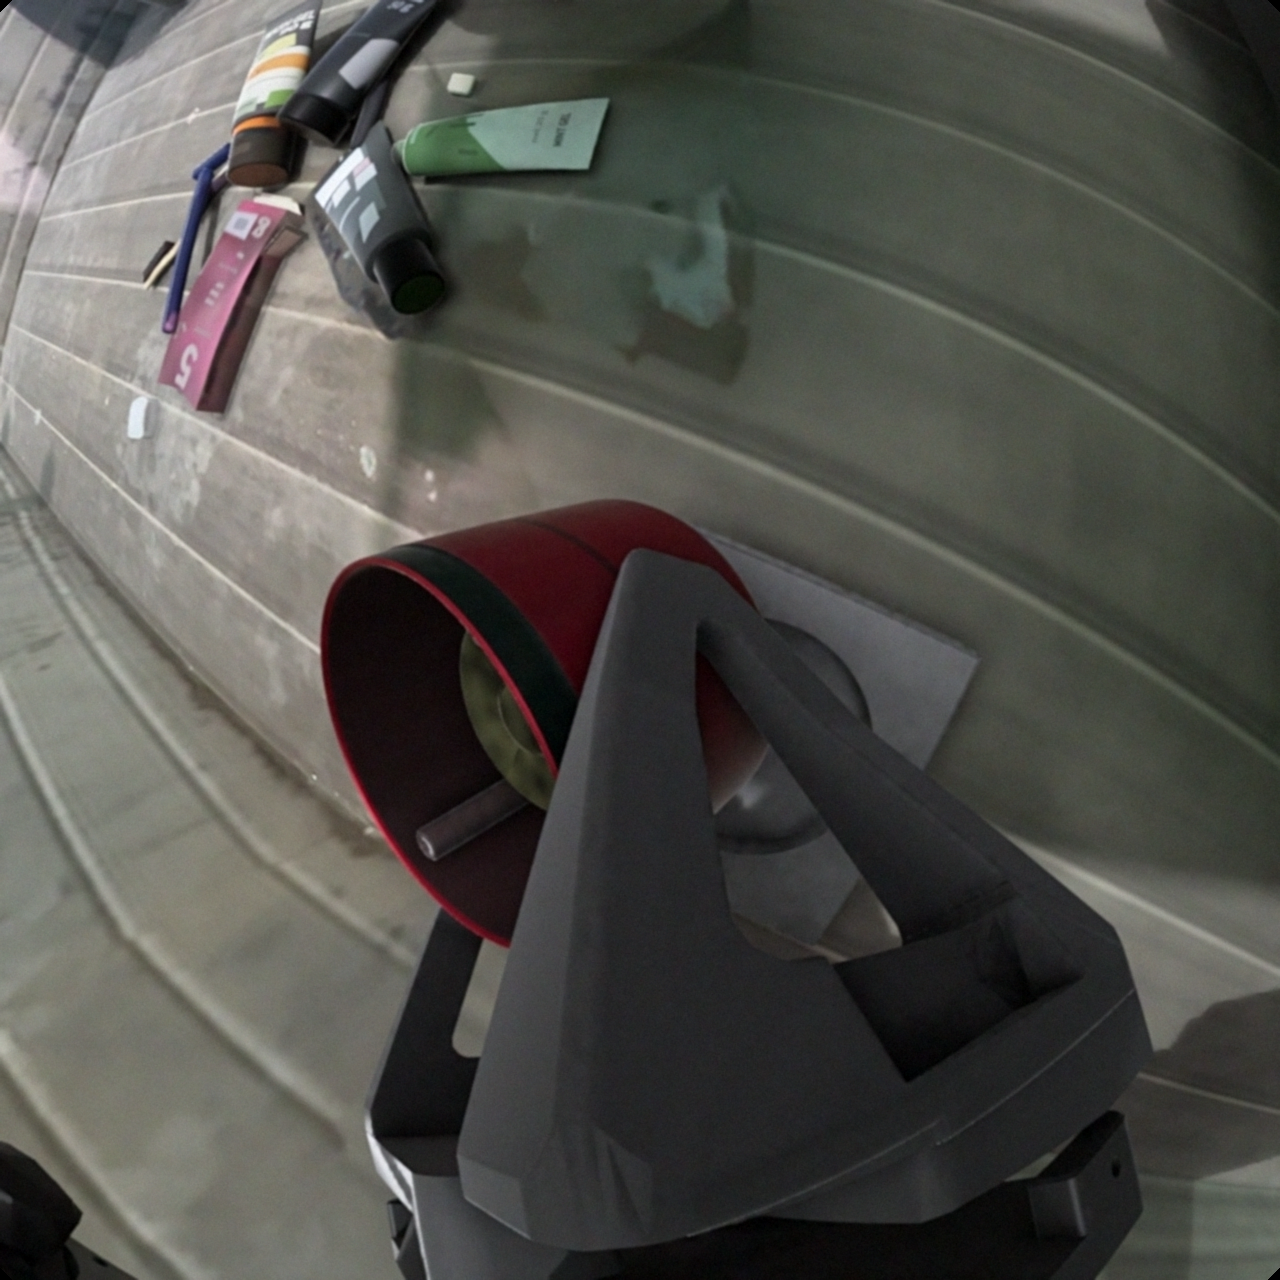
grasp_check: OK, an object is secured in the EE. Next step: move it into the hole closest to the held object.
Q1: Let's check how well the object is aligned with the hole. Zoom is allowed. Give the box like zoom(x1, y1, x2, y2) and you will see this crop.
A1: zoom(330, 230, 1060, 960)
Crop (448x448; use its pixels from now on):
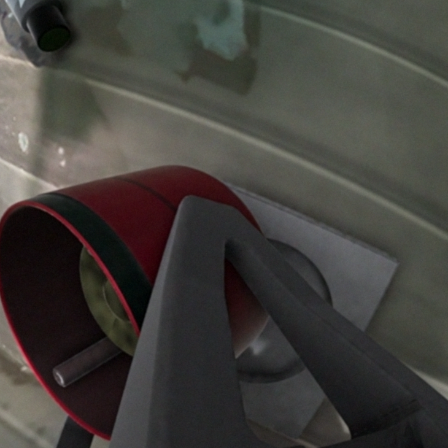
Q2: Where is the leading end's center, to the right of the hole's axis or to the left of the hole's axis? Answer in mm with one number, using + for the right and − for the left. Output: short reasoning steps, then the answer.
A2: Leading end at (184, 265), hole at (254, 314)
Gap along the axis ≈ 40.8 mm
Pushed straight in, it lands at (217, 247)
Its miss has a component of 39.5 px to the left
Scale that way ≈ 2.28 px/mm
Offset = 39.5 / 2.28 = 17.3 mm
Final answer: -17.3
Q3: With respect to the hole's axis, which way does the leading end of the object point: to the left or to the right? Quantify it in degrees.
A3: 19 deg right
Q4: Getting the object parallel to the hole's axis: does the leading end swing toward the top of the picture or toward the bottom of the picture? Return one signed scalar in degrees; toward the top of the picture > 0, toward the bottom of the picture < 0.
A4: -10
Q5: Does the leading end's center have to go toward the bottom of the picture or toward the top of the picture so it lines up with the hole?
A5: down
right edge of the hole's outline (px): (332, 320)
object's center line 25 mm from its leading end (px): (130, 294)
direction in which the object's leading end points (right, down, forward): [0.61, -0.30, 0.74]
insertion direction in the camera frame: [0.33, -0.15, 0.93]
